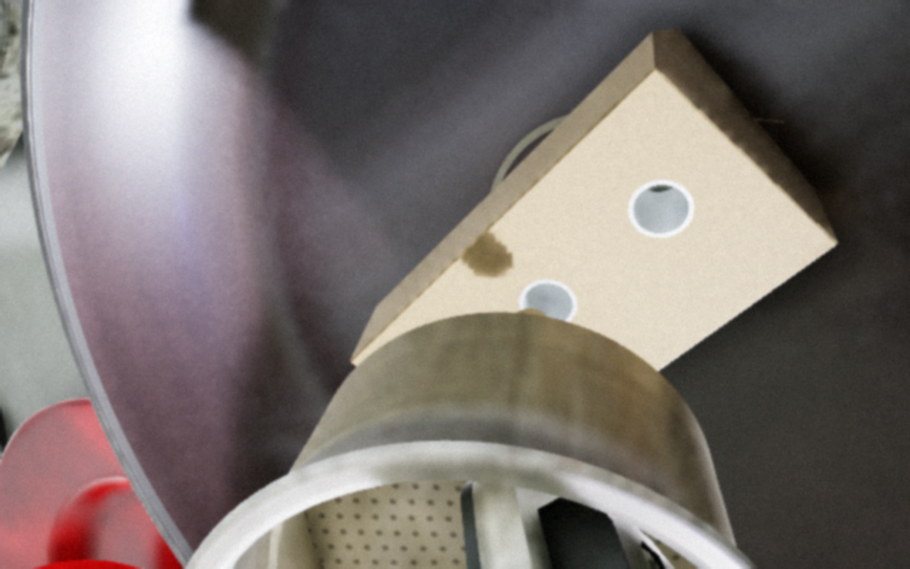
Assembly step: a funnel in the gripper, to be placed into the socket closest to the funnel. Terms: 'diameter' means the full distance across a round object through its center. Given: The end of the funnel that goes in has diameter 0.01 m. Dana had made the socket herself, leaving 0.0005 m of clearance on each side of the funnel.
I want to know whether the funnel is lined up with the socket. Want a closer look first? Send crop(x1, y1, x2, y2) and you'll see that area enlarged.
crop(410, 250, 650, 490)
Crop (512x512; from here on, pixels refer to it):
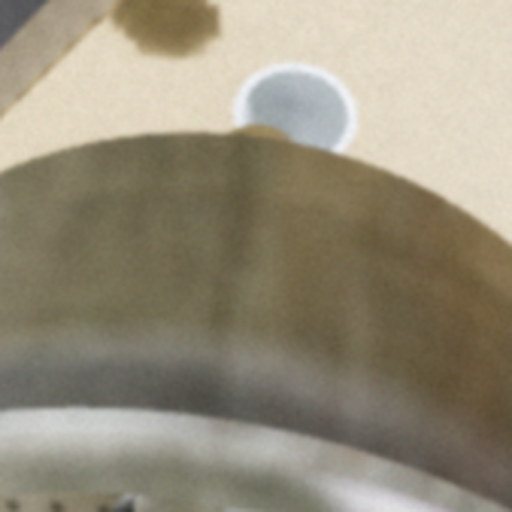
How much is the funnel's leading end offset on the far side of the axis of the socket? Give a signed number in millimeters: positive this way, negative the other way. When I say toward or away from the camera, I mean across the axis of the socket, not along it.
0
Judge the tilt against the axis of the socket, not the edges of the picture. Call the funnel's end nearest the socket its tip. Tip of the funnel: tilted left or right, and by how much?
Left by 2°
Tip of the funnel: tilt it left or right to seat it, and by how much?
Right by 2°
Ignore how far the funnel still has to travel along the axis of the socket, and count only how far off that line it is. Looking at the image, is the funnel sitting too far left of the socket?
Yes
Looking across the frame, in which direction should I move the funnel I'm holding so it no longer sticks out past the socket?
To the right.
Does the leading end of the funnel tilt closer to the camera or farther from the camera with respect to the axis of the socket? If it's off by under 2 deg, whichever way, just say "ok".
farther
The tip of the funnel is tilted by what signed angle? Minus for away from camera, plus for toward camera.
-10°
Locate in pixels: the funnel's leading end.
[257, 170]
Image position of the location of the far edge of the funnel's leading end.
[249, 214]
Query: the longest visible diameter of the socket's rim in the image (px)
106 px
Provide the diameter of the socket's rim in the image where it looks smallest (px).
88 px
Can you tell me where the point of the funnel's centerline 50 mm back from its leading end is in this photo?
[217, 466]
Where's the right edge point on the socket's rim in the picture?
[347, 125]
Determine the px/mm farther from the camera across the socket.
8.0
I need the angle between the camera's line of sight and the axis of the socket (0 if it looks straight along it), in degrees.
33 deg
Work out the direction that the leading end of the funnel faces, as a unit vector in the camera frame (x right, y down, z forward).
[0.14, -0.38, 0.91]
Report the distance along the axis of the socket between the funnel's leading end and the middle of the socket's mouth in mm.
11 mm
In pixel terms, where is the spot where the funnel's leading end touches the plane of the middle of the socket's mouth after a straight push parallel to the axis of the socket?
[269, 110]
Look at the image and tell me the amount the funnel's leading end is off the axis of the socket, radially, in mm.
3 mm
